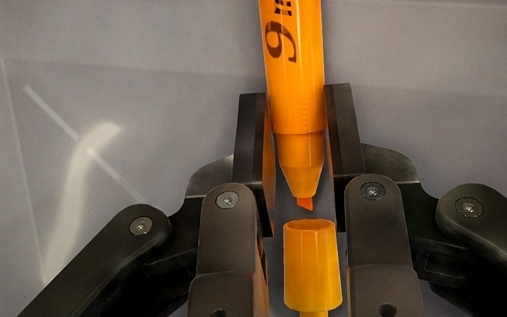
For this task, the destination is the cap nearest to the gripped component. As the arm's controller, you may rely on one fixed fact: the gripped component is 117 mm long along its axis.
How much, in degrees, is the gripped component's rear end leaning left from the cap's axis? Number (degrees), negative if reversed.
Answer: +1
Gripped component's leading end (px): [307, 209]
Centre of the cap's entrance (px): [309, 224]
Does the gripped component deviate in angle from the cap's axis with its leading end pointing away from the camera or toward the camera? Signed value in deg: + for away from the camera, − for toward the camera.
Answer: +9
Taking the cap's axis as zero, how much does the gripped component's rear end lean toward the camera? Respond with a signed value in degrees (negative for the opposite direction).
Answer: +9
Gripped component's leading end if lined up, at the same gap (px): [308, 211]
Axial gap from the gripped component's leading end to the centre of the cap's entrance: 4.2 mm
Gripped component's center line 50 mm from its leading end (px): [294, 47]
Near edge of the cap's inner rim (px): [309, 230]
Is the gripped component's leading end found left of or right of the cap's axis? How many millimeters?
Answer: Left, 0.4 mm
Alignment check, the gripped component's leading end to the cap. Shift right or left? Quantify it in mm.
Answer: Right, 0.4 mm
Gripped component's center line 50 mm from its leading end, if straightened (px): [298, 48]
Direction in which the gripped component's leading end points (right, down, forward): [0.10, 0.96, 0.25]
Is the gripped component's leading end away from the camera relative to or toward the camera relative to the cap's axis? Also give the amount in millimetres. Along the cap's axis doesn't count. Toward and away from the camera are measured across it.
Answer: Away, 1.9 mm
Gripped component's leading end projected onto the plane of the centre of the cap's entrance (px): [307, 223]
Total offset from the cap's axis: 2.0 mm
